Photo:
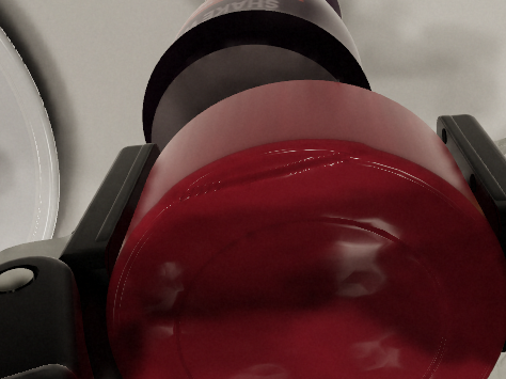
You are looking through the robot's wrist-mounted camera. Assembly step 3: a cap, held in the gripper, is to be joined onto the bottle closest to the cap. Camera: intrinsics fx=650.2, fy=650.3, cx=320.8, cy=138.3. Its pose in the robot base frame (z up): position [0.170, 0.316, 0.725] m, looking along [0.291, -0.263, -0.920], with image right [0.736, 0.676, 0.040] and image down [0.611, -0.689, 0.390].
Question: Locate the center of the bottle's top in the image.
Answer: (257,147)
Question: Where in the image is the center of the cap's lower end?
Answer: (306,235)
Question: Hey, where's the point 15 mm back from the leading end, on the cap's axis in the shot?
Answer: (310,297)
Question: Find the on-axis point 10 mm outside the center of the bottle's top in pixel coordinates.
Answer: (254,168)
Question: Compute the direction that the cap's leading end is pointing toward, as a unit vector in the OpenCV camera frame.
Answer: [-0.06, -0.40, 0.91]
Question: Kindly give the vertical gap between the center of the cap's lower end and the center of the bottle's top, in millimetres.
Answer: 35.2
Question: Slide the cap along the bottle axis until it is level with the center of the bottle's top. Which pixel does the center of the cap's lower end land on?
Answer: (302,143)
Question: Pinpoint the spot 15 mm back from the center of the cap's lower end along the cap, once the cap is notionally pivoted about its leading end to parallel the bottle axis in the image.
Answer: (308,296)
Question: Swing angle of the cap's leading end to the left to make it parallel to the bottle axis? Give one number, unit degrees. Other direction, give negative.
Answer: -1
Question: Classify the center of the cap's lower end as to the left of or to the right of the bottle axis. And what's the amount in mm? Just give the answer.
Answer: 9.0 mm right
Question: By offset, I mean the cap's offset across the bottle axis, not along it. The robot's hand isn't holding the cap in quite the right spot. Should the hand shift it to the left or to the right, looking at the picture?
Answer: It should shift it to the left.
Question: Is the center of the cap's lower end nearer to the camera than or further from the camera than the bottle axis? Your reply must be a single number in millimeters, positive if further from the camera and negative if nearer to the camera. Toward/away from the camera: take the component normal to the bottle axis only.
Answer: -1.3
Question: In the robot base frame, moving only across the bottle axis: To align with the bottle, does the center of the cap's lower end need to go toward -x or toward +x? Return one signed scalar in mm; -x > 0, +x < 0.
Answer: 6.2
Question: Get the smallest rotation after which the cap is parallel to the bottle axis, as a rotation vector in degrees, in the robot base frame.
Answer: [0, -1, 0]
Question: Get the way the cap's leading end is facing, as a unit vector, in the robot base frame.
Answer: [-0.02, -0.01, -1.00]
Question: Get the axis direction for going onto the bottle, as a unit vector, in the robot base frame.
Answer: [0.00, 0.00, -1.00]
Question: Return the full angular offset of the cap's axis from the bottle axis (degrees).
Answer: 1
